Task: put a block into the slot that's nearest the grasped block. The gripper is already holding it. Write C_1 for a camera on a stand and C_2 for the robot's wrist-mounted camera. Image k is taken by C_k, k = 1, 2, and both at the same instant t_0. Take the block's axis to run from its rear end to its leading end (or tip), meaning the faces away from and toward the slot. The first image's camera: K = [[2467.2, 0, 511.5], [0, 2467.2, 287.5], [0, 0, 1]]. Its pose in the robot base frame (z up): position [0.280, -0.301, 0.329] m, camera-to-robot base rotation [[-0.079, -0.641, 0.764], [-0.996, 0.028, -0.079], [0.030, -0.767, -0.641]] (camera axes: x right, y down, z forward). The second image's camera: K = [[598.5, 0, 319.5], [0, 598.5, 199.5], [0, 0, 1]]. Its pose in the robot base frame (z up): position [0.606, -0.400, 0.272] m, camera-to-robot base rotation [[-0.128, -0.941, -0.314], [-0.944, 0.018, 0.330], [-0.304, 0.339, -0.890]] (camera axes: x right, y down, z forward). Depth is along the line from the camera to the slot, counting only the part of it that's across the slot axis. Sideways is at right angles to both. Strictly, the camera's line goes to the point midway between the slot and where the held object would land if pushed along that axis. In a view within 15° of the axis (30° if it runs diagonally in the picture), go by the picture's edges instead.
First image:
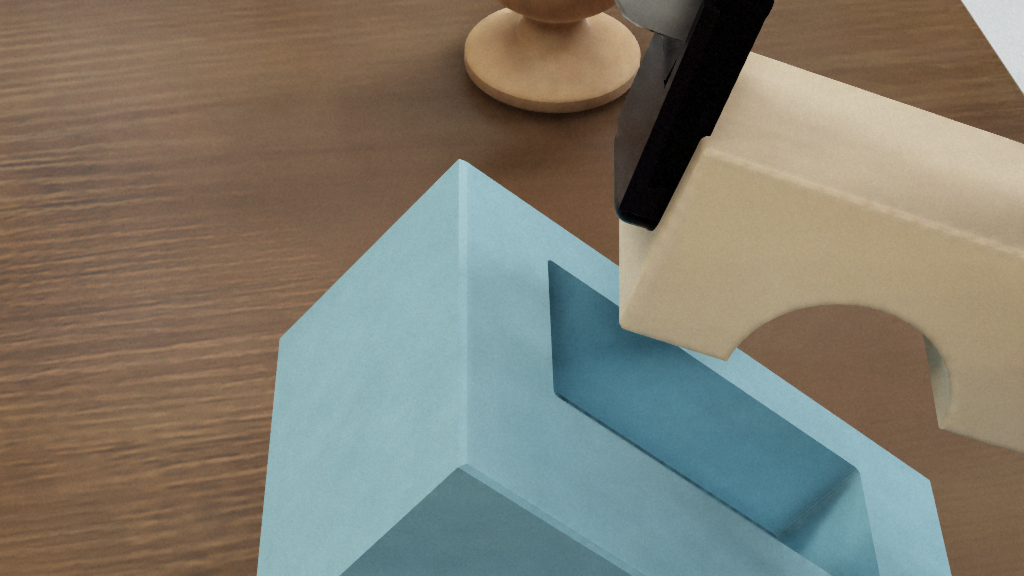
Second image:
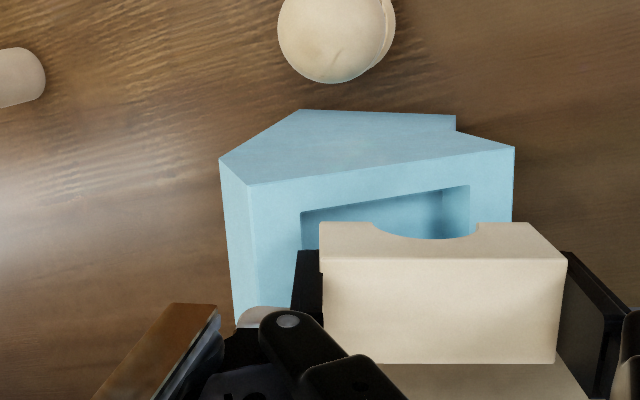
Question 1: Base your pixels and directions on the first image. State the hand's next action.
Tilt the block's rear end 17° toward the bottom of the picture and 11° to the far side, pivoting on its leading end. Twist it 3° counterclockwise, as seen from its rear end. Shift the block 0.9 mm toward the bottom of the picture and 1.2 mm to the far side. Then guide it straight in.
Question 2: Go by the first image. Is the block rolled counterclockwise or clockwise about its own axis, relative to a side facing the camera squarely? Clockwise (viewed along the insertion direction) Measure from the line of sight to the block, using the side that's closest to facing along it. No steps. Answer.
Counterclockwise
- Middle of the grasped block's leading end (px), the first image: (826, 331)
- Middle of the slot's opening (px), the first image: (717, 434)
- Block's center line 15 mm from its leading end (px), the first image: (873, 246)
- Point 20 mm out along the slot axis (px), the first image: (817, 348)
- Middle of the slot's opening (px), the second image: (390, 240)
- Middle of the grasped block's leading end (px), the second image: (421, 267)
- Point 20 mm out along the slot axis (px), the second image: (420, 261)
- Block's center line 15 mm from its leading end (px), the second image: (430, 289)
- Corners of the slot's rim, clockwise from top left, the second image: (299, 212), (470, 184), (468, 265), (305, 300)
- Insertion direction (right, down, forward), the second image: [-0.35, -0.25, 0.90]
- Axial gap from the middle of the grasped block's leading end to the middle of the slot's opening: 23.1 mm
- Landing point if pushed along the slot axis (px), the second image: (386, 243)
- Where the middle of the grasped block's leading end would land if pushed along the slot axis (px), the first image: (710, 432)
